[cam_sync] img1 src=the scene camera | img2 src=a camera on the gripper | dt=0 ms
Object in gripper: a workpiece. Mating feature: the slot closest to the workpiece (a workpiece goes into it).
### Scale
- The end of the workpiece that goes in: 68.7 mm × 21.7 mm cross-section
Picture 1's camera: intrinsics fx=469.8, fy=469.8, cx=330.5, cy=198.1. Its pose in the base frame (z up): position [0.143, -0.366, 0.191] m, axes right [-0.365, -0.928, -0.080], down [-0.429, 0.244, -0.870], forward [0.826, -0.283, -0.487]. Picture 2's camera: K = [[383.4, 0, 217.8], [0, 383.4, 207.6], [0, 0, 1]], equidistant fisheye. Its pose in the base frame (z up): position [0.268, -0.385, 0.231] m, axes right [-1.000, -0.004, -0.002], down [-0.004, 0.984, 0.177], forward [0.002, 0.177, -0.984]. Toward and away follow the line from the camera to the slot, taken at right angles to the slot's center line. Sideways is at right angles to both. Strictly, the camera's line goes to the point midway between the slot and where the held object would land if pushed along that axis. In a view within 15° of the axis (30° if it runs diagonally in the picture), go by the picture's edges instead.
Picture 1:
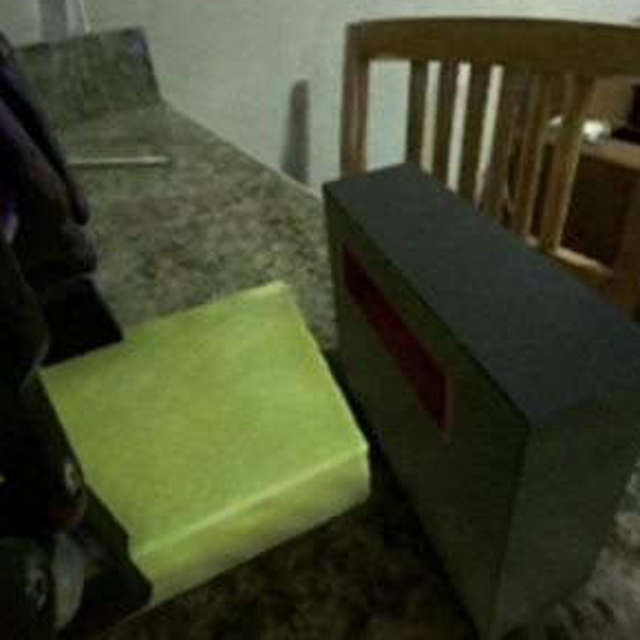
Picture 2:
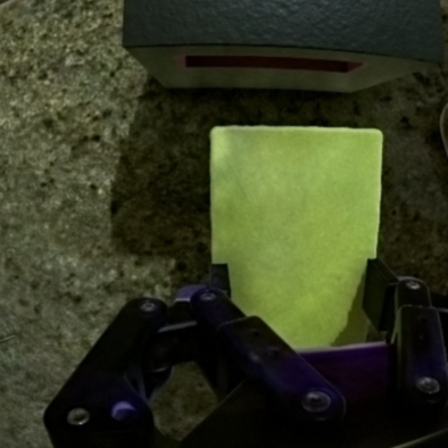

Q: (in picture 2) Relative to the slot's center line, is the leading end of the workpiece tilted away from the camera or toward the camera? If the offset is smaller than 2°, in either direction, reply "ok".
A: ok
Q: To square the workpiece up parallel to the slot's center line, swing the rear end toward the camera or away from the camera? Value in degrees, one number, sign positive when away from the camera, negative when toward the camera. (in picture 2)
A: 0
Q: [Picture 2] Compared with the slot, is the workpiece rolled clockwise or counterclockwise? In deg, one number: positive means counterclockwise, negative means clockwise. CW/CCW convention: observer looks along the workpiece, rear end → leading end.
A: 0
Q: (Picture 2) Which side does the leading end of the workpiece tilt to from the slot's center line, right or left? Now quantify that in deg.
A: Left, 1°
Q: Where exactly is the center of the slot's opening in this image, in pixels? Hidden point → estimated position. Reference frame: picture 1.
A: (384, 322)
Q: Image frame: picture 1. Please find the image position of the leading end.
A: (322, 369)
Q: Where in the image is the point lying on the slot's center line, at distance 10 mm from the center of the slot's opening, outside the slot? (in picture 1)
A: (357, 331)
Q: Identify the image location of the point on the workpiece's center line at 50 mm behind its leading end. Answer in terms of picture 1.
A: (148, 437)
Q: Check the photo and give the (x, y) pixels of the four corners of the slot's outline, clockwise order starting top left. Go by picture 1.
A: (341, 238), (447, 377), (443, 435), (345, 287)
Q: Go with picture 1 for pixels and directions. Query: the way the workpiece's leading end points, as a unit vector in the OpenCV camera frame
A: [0.92, -0.25, 0.29]
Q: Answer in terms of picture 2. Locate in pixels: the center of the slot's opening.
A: (272, 62)
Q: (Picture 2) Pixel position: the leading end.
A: (295, 126)
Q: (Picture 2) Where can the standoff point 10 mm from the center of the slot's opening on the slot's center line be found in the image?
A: (272, 87)
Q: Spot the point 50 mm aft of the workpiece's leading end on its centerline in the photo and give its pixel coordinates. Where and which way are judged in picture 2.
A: (293, 247)
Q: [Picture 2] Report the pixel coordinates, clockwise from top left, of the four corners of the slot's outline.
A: (180, 55), (366, 63), (346, 72), (185, 67)
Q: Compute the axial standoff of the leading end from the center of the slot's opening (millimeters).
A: 26 mm
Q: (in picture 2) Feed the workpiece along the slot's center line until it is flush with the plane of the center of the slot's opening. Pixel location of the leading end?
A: (295, 63)
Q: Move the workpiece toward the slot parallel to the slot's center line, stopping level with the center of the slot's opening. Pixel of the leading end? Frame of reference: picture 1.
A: (398, 341)
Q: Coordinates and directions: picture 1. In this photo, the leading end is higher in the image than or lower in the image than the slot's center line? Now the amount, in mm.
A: Lower, 7 mm
